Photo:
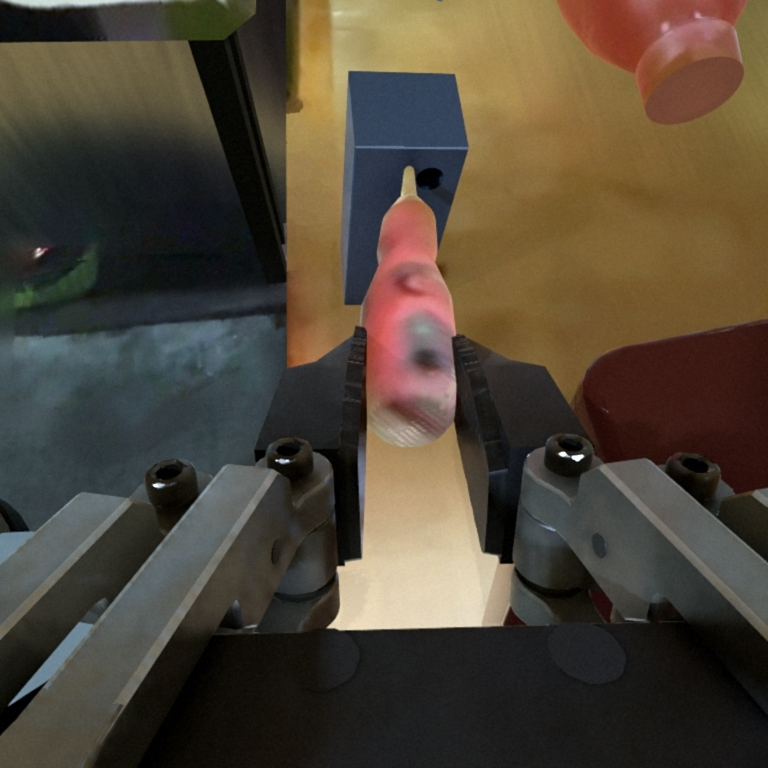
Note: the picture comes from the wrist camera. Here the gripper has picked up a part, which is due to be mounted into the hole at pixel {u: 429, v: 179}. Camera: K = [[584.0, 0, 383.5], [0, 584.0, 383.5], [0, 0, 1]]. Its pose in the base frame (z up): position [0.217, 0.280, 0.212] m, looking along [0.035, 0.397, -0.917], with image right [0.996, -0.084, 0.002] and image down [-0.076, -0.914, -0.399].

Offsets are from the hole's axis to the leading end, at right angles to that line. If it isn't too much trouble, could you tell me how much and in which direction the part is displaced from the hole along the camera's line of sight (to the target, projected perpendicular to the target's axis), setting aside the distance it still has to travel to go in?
7 mm toward the camera
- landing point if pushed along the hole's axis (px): (408, 167)
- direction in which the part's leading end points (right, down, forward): [0.01, -0.79, 0.62]
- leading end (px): (408, 171)
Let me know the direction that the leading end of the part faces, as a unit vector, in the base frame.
[0.09, 0.96, -0.25]
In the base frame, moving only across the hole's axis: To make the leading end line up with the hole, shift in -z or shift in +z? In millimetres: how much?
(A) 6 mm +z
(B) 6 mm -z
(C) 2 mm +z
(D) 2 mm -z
B
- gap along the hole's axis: 2 mm
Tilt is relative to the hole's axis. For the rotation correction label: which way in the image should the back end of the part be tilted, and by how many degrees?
Right, 3.1°
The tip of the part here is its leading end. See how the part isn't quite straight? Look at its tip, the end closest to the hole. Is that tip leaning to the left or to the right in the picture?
Right
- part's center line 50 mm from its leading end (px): (411, 286)
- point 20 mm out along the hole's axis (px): (437, 231)
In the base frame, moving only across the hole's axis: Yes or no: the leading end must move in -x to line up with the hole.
no
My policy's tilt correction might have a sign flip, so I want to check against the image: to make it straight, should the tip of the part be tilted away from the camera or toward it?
The tip should be tilted toward the camera.
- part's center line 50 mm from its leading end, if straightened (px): (428, 317)
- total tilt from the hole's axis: 15.5 degrees
